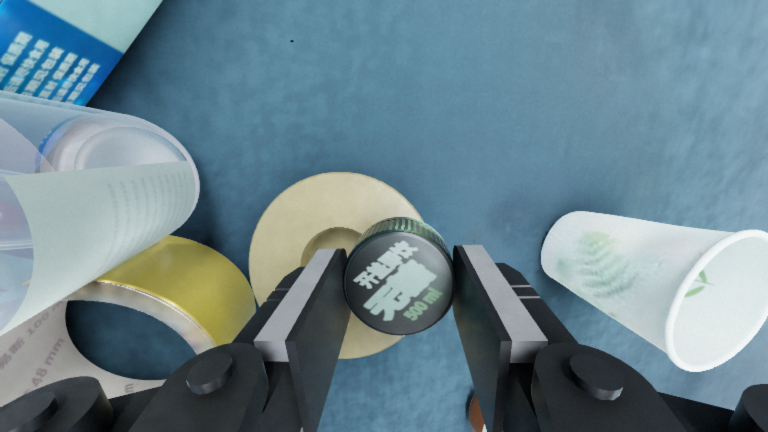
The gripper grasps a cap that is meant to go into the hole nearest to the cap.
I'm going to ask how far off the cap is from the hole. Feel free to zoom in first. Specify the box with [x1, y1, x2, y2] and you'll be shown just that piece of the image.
[190, 10, 560, 380]
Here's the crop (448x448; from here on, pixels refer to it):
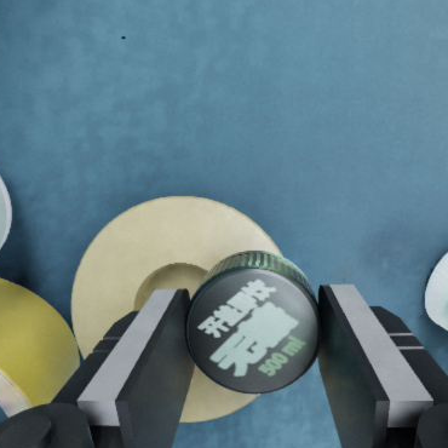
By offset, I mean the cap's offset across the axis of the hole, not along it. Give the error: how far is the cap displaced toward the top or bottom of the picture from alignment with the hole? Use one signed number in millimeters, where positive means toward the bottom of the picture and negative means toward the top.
-6.7 mm
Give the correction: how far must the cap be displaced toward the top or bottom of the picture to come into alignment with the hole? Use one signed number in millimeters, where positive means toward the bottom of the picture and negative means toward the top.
+6.7 mm
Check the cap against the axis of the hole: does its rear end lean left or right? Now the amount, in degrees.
0 degrees
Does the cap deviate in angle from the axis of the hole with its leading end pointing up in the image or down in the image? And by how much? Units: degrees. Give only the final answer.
Up, 9 degrees
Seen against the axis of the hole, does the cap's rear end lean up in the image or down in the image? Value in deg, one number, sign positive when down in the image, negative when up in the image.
+9
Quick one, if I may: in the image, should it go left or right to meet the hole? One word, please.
left
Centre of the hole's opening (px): x=181, y=311
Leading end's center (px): x=254, y=307
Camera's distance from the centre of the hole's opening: 11.5 cm
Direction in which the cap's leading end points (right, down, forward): [0.07, -0.21, 0.98]
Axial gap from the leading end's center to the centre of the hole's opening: 22.8 mm
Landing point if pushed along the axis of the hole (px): x=255, y=292
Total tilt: 10 degrees
